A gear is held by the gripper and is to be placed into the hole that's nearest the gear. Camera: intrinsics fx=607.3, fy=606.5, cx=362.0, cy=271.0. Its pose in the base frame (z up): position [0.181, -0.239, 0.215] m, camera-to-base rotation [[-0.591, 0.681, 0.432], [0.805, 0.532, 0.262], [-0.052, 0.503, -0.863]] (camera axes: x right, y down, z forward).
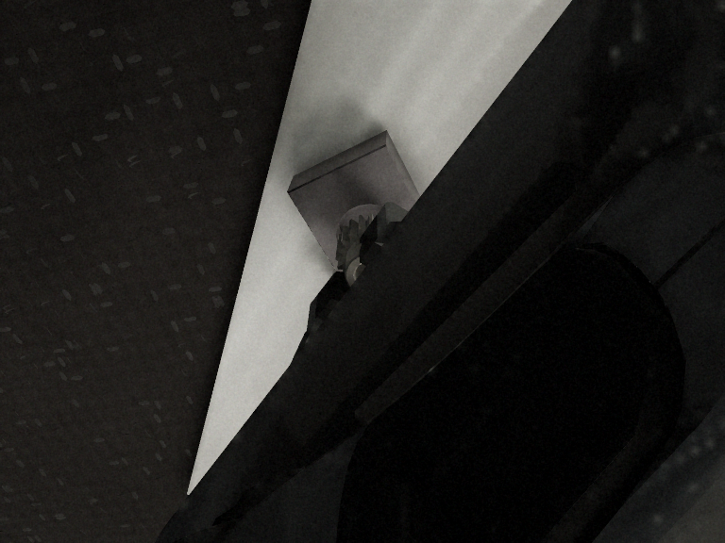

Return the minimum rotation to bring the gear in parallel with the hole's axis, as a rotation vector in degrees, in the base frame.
[2, 0, 0]

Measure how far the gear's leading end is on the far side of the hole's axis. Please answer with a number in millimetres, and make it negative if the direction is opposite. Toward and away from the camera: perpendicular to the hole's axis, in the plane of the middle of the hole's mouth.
-2.6

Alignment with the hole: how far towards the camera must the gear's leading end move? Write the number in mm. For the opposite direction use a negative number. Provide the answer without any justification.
-2.6

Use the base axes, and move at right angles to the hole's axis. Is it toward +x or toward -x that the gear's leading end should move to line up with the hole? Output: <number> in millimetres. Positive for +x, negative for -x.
2.5

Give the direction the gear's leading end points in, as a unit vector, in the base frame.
[0.01, -0.03, -1.00]

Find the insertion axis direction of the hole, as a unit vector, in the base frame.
[0.00, 0.00, -1.00]

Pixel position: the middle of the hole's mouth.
(370, 235)

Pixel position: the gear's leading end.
(370, 243)

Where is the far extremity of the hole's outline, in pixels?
(367, 265)

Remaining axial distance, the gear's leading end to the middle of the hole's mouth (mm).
11.3 mm

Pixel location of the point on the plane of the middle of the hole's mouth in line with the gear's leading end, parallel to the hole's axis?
(372, 229)
